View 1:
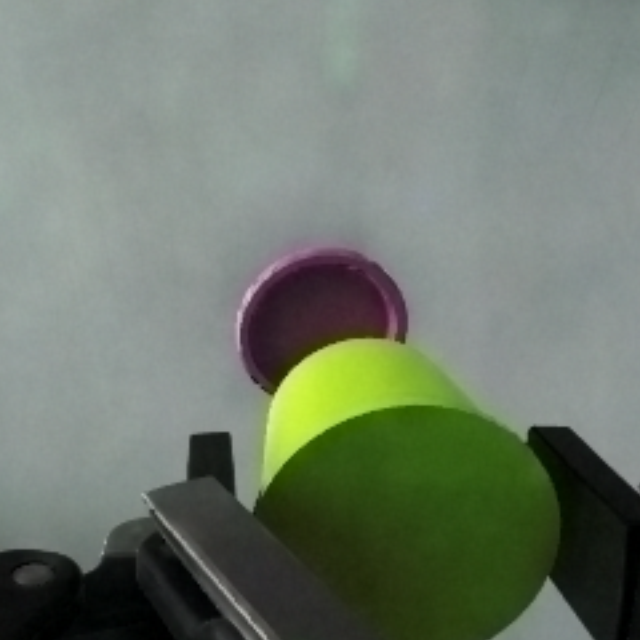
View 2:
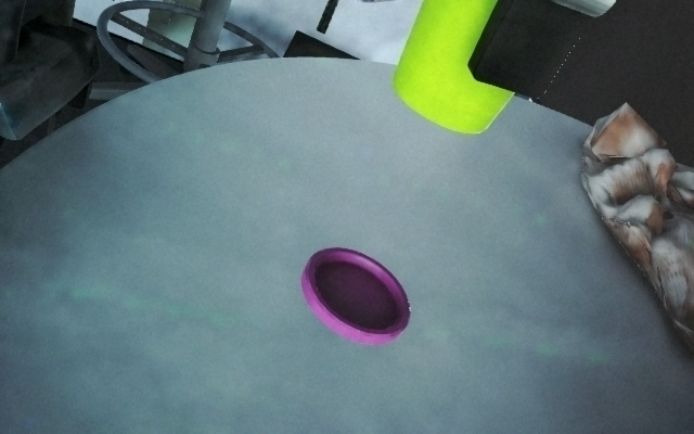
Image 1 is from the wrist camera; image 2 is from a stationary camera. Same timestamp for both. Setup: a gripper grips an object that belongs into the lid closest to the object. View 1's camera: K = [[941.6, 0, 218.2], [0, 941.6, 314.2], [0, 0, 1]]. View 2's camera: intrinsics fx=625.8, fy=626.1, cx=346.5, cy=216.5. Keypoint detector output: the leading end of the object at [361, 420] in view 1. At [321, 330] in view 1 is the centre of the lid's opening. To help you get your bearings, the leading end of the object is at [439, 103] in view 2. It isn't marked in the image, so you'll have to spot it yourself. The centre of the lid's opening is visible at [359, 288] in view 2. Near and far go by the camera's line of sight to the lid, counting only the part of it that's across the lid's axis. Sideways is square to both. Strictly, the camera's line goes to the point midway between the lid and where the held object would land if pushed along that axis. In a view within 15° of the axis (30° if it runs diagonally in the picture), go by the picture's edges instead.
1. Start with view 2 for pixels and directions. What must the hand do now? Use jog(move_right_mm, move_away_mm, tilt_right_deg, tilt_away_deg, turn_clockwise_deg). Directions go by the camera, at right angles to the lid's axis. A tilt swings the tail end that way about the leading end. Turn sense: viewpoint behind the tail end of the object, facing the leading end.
jog(9.0, 7.3, 1, -1, 0)
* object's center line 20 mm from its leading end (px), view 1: [382, 463]
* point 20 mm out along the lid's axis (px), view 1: [330, 353]
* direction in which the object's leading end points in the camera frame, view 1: [-0.04, -0.28, 0.96]
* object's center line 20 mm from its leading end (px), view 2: [468, 49]
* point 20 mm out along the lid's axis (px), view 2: [379, 255]
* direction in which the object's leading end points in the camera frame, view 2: [-0.38, 0.76, 0.53]
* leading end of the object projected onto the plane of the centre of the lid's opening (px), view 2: [335, 286]
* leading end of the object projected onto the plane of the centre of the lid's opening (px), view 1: [311, 295]
